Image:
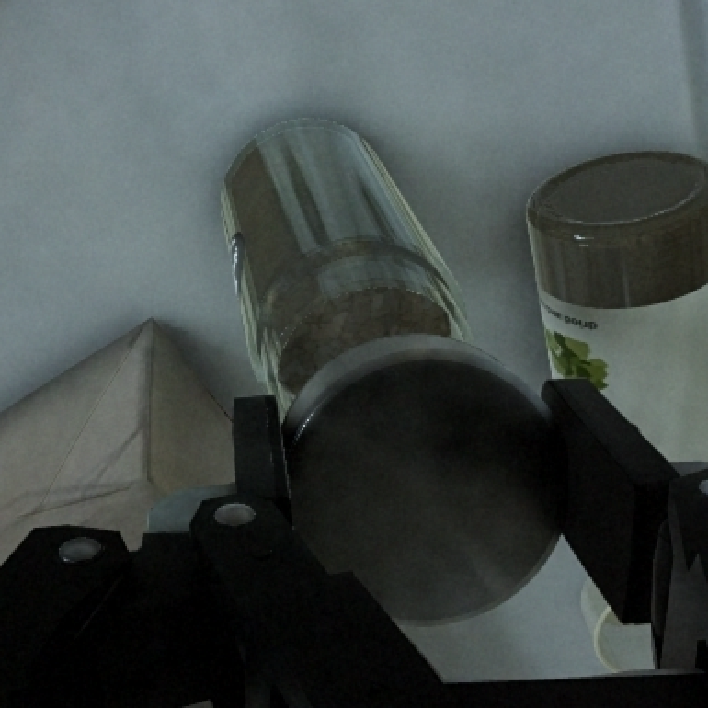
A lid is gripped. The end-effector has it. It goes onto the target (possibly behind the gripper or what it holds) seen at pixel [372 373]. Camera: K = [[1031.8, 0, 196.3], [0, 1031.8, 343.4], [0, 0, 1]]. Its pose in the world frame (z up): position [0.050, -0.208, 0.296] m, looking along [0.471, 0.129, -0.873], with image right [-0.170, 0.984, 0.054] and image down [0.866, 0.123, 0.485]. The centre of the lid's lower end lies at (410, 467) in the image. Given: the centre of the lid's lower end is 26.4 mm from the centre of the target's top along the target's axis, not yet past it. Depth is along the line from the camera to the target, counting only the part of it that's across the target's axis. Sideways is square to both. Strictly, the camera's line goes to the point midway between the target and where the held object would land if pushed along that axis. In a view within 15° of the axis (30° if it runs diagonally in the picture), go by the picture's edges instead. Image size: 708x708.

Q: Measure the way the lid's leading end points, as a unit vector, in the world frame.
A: [0.30, 0.12, -0.95]
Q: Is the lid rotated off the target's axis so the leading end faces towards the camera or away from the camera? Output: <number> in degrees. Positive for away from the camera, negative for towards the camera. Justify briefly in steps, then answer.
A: If it were straight, the lid would be seen about 39° from end-on
It's seen about 20° from end-on
Its back end leans 39 - 20 = 19° towards the camera, so its leading end points away from the camera
Answer: 19
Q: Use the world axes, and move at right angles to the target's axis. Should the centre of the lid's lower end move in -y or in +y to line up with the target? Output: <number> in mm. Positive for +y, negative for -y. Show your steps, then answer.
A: Move right ≈ -0.1 mm, along [-0.54, 0.84, 0.00]
Move away from the camera ≈ -2.4 mm, along [0.84, 0.54, 0.00]
y: -0.1 × 0.84 + -2.4 × 0.54 = -1.4 mm
Answer: -1.4
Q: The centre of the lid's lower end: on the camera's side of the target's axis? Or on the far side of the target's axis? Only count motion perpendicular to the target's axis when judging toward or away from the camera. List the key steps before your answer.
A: Leading end at (410, 467), target at (372, 373)
Gap along the axis ≈ 26.4 mm
Pushed straight on, it lands at (376, 383)
Its miss has a component of 11.0 px away from the camera
Scale that way ≈ 4.52 px/mm
Offset = 11.0 / 4.52 = 2.4 mm
Answer: Far side
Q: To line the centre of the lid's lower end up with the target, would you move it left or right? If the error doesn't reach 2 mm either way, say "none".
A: none
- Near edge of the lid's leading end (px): (357, 344)
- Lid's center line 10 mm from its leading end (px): (422, 486)
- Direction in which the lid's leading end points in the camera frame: [0.01, -0.18, 0.98]
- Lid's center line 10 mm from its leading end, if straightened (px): (425, 505)
